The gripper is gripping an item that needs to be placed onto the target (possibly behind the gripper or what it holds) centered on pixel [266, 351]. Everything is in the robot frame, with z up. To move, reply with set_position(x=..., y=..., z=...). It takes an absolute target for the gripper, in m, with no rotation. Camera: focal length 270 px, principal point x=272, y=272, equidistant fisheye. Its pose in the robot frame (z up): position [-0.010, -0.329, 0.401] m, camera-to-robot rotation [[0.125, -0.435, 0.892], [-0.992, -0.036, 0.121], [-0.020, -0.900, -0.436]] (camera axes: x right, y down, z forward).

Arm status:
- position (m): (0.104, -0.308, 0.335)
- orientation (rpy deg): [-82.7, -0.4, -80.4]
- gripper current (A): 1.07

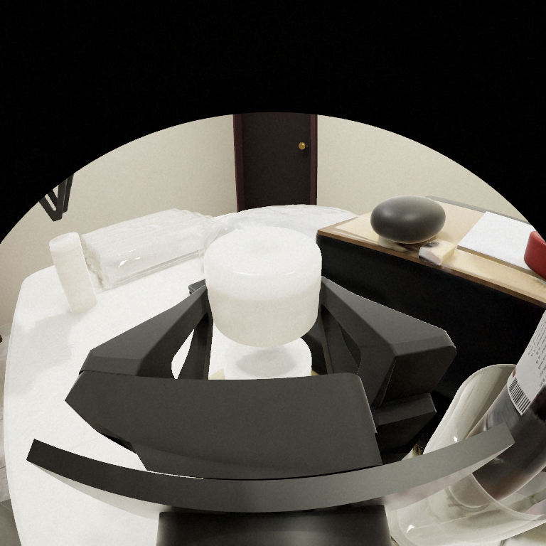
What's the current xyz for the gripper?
(0.104, -0.308, 0.335)
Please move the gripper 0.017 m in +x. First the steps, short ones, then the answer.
Now at (0.104, -0.308, 0.335)
Move by (0.017, 0.000, 0.000)
x: 0.104 + 0.017 = 0.121
y: -0.308 + 0.000 = -0.308
z: 0.335 + 0.000 = 0.335
Final answer: set_position(x=0.121, y=-0.308, z=0.335)
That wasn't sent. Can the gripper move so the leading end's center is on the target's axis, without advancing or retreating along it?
set_position(x=0.107, y=-0.308, z=0.335)
